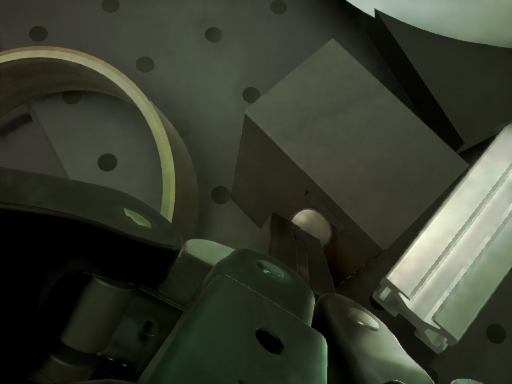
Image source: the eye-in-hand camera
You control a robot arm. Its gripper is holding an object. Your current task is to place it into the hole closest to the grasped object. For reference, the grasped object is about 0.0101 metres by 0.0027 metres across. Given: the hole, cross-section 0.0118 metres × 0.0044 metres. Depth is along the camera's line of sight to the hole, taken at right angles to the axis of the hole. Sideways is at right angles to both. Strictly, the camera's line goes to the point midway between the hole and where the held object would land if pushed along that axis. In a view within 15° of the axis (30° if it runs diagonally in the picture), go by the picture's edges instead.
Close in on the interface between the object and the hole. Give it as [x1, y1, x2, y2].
[280, 170, 380, 270]
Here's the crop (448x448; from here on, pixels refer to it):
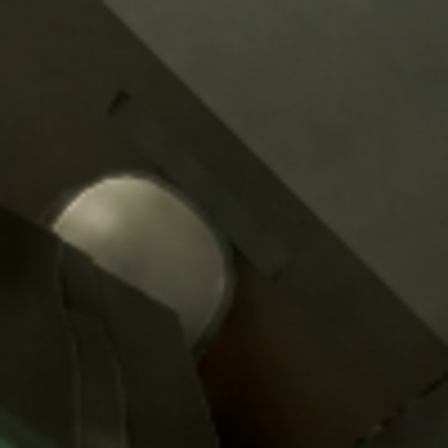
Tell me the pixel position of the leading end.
(184, 199)
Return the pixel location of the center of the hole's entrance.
(198, 185)
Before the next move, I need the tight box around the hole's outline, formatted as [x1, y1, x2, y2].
[105, 86, 294, 283]
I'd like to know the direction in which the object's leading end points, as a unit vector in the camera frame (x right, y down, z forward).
[0.59, -0.75, 0.30]
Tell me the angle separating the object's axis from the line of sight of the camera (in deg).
70°
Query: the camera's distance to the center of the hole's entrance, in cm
13.1 cm
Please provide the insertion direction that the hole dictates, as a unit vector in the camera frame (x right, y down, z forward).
[0.72, -0.63, 0.29]
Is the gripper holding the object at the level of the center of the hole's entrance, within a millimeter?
Yes
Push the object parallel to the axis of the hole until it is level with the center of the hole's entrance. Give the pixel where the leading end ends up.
(190, 193)
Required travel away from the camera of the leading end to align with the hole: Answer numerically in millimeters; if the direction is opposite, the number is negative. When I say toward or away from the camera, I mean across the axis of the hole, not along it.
-2
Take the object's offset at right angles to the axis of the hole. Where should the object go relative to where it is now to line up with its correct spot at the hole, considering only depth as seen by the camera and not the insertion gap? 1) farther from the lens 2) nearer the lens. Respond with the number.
2
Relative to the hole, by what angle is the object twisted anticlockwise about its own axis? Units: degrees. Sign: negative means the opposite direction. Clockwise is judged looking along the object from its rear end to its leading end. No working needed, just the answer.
-8
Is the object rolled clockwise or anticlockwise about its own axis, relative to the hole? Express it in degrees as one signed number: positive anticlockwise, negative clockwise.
-8
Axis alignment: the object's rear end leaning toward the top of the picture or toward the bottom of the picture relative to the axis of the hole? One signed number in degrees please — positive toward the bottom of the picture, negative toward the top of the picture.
+10
